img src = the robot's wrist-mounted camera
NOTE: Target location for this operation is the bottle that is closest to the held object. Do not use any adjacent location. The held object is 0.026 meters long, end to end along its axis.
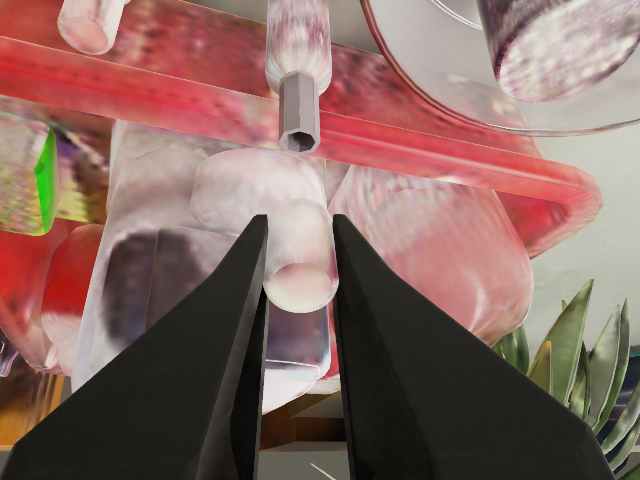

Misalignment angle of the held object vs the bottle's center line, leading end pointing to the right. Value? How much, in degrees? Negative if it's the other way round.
1
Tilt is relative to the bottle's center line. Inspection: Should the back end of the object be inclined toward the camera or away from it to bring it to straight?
The back end should be inclined 28° away from the camera.
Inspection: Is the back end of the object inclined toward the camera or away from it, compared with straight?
The back end is inclined 28° toward the camera.
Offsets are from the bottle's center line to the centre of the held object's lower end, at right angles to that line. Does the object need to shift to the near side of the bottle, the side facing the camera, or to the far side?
far
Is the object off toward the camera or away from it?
toward
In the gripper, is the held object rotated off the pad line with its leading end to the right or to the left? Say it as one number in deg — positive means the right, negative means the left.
1
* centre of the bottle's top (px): [299, 142]
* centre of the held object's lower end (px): [301, 224]
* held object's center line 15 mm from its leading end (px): [301, 257]
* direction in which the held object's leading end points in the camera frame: [-0.03, -0.56, 0.83]
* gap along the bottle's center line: 31.9 mm
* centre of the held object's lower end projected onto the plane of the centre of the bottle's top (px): [300, 131]
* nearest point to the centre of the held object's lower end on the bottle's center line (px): [300, 233]
